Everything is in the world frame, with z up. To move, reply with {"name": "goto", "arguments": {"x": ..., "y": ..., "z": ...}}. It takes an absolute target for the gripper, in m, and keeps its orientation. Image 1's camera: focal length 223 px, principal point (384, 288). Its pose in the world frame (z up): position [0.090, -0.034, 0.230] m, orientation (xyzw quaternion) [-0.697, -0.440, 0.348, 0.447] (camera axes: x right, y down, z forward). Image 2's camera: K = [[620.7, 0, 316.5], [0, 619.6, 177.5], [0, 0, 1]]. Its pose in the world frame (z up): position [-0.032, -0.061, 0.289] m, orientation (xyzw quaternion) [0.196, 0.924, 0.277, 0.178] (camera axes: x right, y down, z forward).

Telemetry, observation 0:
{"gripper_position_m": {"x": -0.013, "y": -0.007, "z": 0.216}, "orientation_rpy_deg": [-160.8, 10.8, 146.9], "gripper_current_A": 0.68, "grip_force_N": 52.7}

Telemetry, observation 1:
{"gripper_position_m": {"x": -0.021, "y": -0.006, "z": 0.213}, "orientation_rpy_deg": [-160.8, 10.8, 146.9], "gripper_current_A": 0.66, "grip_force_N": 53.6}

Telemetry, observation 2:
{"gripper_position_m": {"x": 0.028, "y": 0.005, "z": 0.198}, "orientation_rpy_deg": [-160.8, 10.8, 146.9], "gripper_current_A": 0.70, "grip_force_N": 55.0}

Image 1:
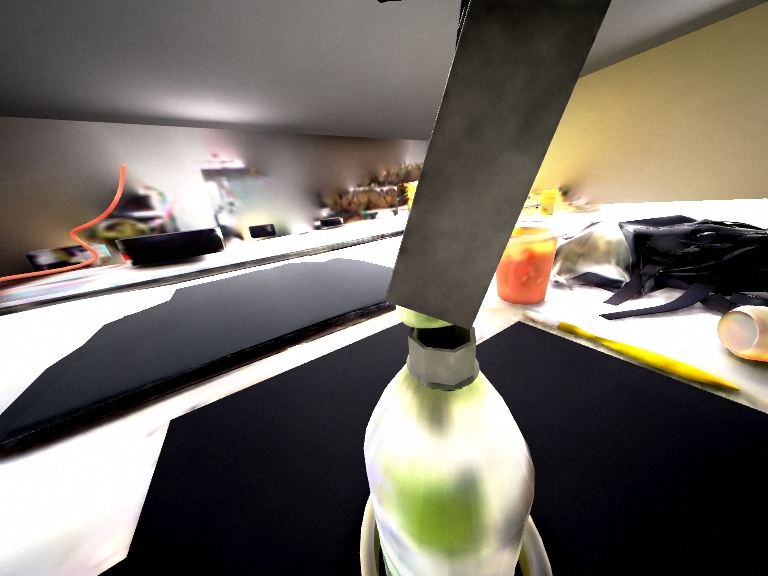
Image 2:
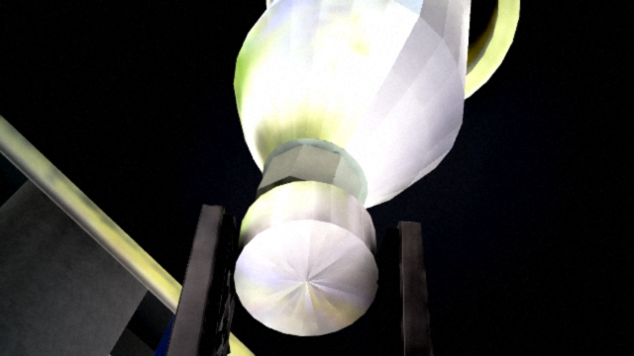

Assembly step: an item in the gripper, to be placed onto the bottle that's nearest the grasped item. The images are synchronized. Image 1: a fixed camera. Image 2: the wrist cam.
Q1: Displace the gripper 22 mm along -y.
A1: {"name": "goto", "arguments": {"x": 0.028, "y": -0.017, "z": 0.198}}
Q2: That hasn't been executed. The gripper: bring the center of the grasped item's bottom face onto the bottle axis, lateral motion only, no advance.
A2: {"name": "goto", "arguments": {"x": 0.031, "y": 0.004, "z": 0.198}}
